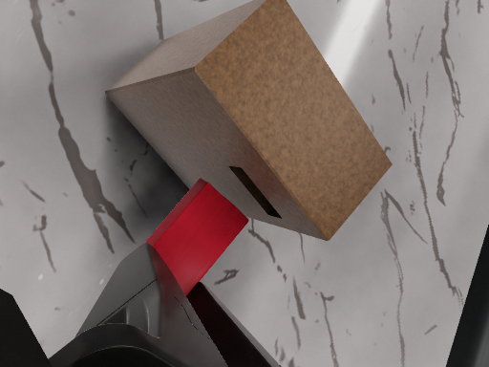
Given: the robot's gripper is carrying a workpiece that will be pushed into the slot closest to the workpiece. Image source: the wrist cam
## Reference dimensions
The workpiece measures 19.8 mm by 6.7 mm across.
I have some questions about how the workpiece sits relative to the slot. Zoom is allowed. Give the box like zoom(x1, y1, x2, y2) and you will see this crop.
zoom(130, 140, 330, 340)
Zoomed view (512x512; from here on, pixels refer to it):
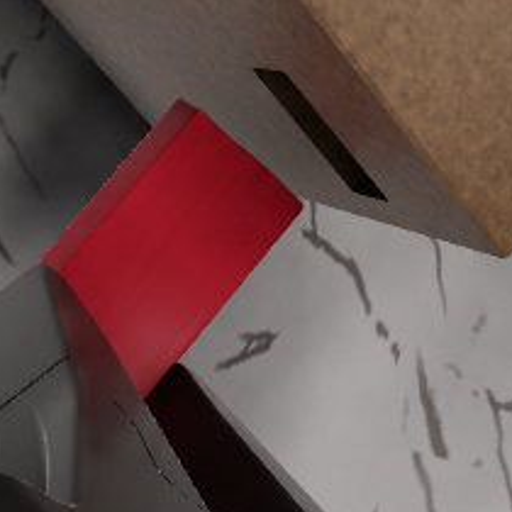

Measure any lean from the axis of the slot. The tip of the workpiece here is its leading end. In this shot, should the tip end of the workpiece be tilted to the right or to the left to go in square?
It should be tilted to the right.

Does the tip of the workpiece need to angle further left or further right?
Further right

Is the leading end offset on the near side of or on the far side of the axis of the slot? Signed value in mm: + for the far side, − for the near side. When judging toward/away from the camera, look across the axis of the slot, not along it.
+5

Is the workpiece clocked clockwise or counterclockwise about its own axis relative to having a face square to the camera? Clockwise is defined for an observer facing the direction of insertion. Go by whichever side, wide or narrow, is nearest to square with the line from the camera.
clockwise

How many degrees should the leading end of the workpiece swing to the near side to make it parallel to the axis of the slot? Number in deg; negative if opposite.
-10

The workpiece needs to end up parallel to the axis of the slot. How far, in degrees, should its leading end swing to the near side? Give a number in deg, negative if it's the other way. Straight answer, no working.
-10
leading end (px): x=244, y=150
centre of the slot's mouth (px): x=320, y=135
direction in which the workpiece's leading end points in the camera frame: [0.63, -0.76, 0.12]
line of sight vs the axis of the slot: 73°
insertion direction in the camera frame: [0.66, -0.70, 0.29]
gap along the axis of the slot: 6 mm
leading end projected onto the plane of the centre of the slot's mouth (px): x=280, y=112
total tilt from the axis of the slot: 10°
